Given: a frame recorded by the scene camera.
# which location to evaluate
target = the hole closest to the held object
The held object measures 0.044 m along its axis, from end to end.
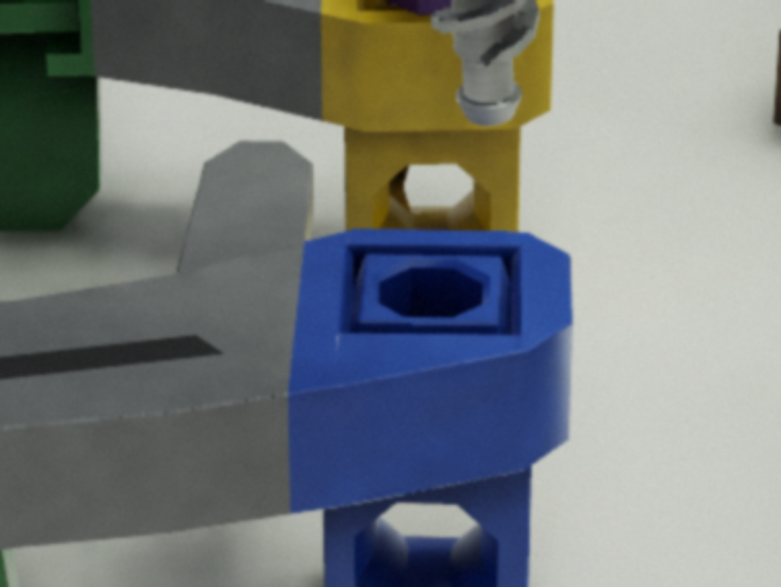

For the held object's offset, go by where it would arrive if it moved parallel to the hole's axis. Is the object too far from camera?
No

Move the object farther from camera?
Yes

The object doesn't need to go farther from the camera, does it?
Yes, it does.

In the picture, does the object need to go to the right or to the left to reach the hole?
It needs to go to the left.

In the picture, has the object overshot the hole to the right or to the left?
It has overshot to the right.

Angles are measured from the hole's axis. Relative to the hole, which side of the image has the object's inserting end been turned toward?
Right

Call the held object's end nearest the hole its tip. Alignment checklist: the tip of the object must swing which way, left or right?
left
